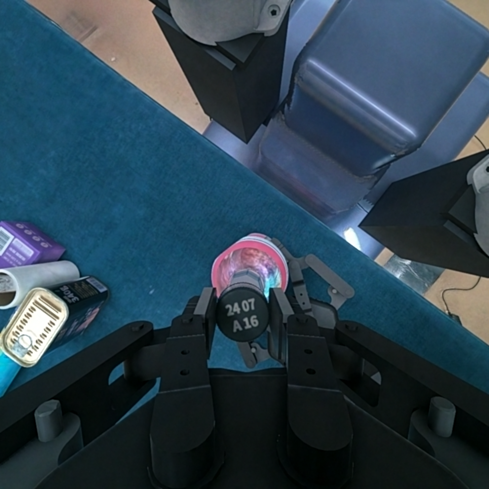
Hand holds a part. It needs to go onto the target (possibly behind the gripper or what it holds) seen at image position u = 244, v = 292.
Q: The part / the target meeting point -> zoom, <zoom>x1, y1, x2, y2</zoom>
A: <zoom>190, 240, 290, 340</zoom>
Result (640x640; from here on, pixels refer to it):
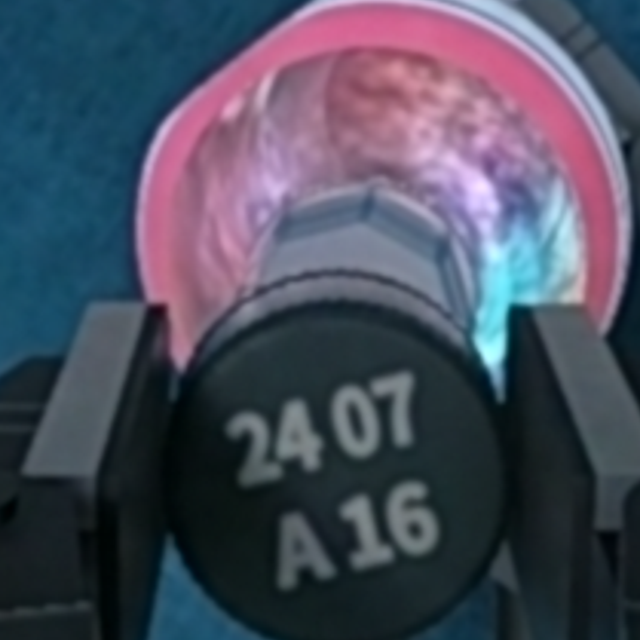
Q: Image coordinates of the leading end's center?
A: (336, 430)
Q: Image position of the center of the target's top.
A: (348, 332)
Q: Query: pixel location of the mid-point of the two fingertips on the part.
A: (338, 433)
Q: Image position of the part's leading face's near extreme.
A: (380, 271)
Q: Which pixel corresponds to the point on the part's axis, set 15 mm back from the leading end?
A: (338, 470)
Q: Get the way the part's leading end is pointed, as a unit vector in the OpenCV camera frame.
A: [-0.02, 0.01, 1.00]
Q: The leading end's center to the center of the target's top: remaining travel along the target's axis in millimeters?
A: Hard to tell from nearly end-on: roughly 13 to 31 mm. A side view would help.
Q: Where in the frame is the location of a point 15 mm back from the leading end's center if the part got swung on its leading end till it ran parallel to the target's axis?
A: (321, 483)
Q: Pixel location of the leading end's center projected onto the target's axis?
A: (336, 373)
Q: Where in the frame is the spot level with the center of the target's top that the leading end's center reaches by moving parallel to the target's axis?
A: (348, 385)
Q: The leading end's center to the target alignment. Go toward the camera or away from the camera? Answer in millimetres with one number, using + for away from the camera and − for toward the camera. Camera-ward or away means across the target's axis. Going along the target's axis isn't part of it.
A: -5.3
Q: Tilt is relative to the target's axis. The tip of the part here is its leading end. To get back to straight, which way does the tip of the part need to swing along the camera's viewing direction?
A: Toward the camera
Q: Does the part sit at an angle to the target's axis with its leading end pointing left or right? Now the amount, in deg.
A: Left, 4°
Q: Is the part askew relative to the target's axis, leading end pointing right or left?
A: Left
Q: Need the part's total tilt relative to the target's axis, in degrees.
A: 7°
